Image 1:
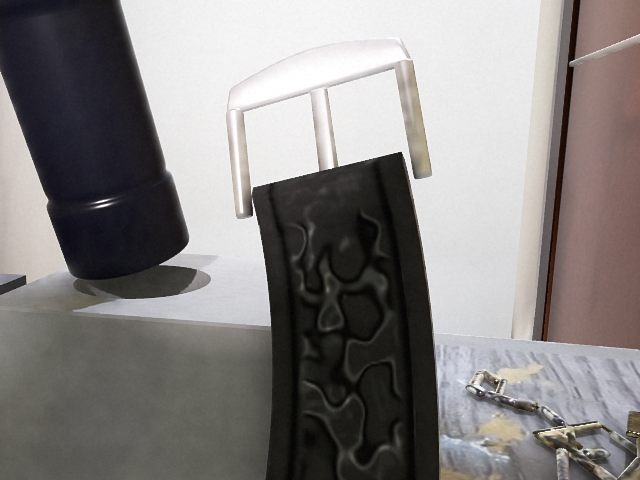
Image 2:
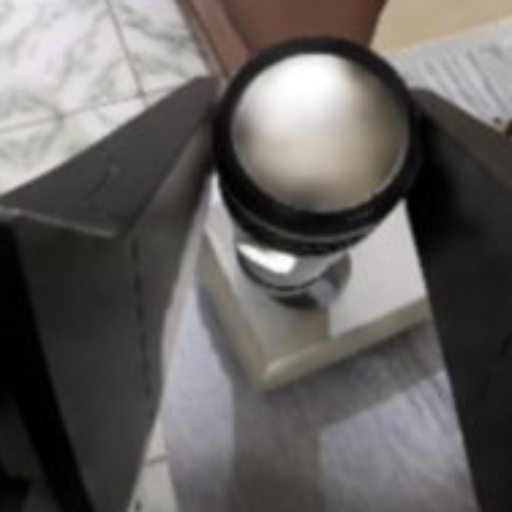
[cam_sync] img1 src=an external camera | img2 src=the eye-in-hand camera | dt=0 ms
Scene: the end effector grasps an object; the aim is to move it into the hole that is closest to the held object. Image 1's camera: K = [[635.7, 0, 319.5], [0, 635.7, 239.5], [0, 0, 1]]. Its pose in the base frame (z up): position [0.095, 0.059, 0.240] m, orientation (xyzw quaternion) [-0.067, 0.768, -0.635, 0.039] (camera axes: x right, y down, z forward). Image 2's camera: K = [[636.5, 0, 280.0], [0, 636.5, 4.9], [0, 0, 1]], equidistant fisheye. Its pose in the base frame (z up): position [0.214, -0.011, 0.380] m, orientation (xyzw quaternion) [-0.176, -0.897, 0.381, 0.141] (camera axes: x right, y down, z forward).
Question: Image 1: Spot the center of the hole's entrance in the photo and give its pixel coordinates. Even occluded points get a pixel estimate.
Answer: (144, 280)
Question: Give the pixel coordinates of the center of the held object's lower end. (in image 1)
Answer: (131, 254)
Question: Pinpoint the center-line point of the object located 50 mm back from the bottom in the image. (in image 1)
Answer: (59, 30)
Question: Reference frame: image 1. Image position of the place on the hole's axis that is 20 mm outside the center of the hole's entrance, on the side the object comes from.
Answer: (141, 191)
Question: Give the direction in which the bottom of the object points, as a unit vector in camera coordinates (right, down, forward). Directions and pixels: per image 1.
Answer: [0.18, 0.91, 0.37]
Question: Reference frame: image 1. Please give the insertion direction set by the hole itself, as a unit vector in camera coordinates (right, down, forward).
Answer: [-0.03, 0.98, 0.19]
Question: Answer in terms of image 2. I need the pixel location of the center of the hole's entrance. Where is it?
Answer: (302, 264)
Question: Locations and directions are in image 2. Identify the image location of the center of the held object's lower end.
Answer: (283, 250)
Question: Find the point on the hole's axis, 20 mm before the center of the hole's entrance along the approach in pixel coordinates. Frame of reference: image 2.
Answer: (313, 234)
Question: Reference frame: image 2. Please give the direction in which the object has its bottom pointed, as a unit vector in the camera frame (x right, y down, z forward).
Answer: [-0.05, 0.53, 0.85]
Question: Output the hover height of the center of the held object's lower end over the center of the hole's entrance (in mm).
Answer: 4.7 mm
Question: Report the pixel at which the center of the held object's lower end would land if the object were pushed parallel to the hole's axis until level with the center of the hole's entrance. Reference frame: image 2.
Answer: (281, 257)
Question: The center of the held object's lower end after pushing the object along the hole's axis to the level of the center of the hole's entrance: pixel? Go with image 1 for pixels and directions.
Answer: (131, 274)
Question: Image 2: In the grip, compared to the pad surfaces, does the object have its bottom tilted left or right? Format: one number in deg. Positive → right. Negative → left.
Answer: 1
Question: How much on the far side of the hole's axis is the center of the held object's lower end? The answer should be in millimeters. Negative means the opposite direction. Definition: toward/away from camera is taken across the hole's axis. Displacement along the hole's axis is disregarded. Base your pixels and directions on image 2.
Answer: 0.1
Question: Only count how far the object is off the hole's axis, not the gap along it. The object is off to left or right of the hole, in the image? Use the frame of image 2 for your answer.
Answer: Left
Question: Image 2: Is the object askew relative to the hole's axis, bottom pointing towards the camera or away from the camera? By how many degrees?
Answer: Away, 16 deg
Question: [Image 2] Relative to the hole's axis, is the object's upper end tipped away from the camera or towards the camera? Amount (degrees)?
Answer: Towards, 16 deg
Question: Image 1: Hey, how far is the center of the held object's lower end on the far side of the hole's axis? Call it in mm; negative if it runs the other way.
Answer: 6.3
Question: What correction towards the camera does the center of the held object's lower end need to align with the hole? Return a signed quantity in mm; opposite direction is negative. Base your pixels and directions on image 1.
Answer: 6.3
